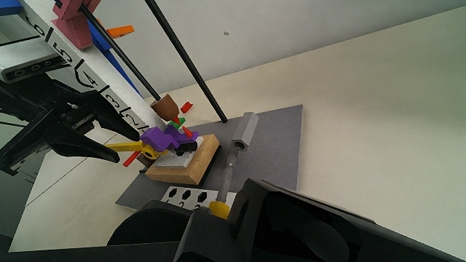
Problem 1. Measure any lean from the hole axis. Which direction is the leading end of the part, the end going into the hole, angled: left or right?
left

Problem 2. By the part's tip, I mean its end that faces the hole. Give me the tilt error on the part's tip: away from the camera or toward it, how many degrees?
Away from the camera, 4°

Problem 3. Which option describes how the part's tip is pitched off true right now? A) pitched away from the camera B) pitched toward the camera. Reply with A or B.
A

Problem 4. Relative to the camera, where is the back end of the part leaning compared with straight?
Toward the camera

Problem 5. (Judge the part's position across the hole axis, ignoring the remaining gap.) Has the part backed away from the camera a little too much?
Yes

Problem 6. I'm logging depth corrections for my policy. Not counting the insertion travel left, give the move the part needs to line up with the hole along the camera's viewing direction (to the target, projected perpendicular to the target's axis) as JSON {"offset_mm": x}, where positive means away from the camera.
{"offset_mm": -3.2}

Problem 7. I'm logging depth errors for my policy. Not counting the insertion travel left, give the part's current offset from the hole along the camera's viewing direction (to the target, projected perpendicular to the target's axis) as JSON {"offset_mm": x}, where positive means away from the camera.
{"offset_mm": 3.2}

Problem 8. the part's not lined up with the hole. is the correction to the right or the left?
to the right

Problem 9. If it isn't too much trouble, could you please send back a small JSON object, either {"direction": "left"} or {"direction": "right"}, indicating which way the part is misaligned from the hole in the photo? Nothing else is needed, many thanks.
{"direction": "left"}
